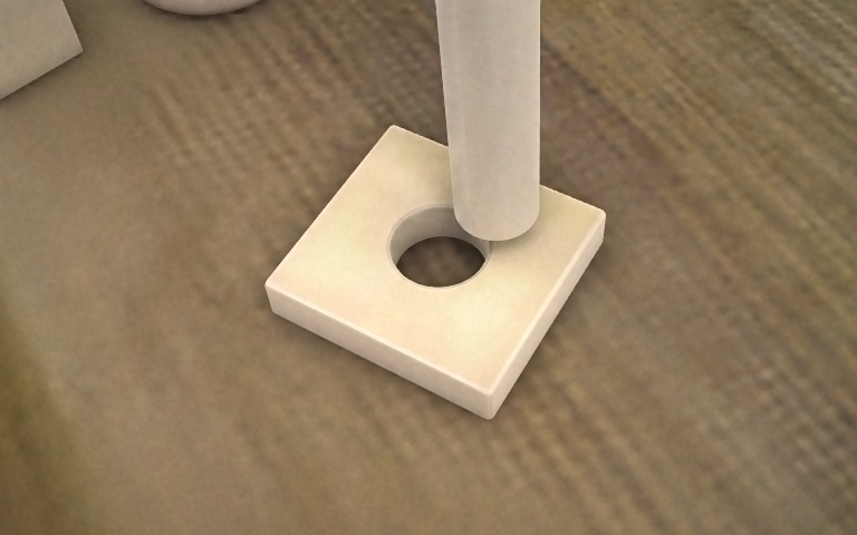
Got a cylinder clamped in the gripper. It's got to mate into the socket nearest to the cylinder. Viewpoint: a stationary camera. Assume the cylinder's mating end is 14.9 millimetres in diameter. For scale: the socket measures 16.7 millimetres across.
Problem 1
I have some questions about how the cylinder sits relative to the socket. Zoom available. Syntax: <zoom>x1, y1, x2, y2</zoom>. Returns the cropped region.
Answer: <zoom>250, 0, 720, 470</zoom>
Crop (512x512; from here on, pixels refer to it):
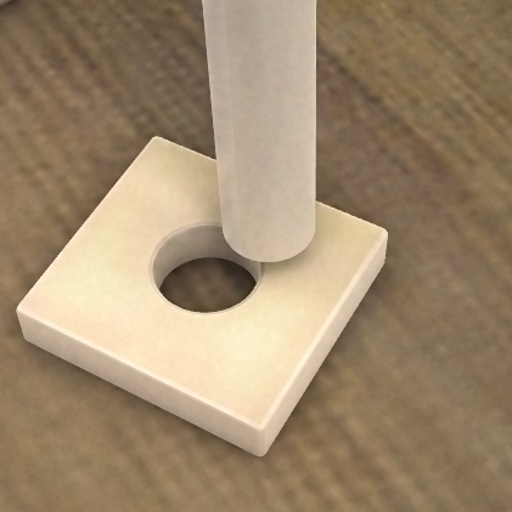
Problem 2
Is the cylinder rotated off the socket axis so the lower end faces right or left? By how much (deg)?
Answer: 0 degrees
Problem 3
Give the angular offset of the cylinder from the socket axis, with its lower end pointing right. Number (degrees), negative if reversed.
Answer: 0
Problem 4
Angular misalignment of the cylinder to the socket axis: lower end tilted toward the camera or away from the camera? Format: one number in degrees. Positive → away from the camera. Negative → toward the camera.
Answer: -1
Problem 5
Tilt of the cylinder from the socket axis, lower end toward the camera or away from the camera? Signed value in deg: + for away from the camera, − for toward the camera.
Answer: -1
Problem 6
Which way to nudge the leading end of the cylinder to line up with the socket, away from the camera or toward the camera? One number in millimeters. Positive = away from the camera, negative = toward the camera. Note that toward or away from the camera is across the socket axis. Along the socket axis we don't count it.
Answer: -4.3
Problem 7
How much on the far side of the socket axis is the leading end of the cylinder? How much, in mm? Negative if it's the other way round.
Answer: 4.3
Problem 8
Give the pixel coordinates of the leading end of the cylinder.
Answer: [268, 226]
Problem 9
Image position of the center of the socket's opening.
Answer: [206, 266]
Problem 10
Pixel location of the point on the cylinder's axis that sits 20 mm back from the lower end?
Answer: [267, 140]
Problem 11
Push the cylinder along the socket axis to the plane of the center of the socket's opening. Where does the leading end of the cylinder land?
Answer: [268, 243]
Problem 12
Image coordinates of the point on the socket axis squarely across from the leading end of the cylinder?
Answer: [205, 250]
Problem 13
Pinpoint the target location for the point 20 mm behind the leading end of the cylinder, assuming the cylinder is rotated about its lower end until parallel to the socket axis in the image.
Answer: [268, 142]
